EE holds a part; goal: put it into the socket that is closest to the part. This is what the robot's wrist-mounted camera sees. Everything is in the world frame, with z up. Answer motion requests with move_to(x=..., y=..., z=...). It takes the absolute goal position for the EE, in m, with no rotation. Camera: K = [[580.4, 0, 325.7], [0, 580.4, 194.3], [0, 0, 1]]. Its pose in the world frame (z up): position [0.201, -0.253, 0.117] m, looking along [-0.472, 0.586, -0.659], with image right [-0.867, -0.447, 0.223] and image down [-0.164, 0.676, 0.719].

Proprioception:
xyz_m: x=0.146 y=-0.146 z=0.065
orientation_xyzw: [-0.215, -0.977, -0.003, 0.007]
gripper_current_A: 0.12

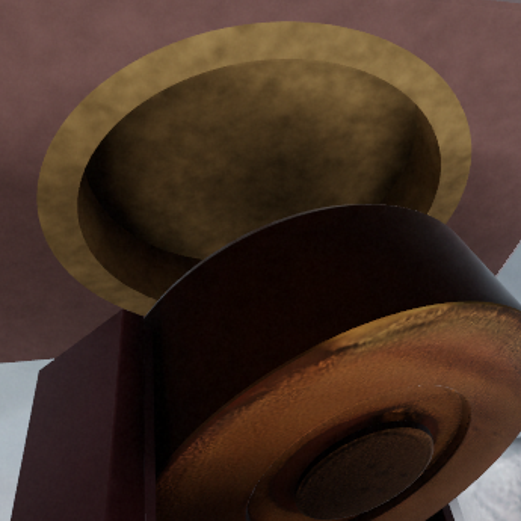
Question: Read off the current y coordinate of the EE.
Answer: -0.146
